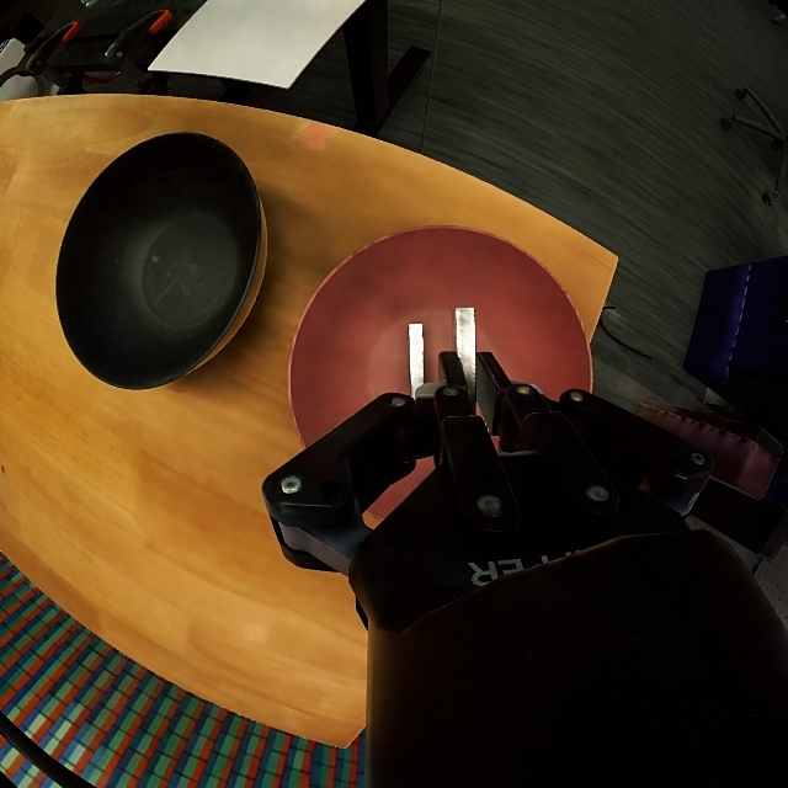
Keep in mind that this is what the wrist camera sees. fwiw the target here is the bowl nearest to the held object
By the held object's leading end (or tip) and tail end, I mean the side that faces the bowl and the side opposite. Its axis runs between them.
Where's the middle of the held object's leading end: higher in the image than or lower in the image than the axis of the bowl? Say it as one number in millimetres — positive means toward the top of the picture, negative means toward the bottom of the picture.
8
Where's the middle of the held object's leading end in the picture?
(461, 370)
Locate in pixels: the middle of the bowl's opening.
(448, 383)
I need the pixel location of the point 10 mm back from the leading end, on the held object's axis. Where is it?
(465, 371)
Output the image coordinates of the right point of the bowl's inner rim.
(590, 384)
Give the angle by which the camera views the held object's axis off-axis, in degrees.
10.4
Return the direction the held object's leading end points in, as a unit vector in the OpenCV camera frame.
[0.01, -0.11, 0.99]
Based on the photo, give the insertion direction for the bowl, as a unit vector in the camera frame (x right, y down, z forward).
[0.00, -0.12, 0.99]
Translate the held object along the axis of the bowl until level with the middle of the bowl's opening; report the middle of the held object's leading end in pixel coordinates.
(456, 368)
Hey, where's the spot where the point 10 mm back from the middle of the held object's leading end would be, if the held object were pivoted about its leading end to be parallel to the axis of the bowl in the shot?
(465, 371)
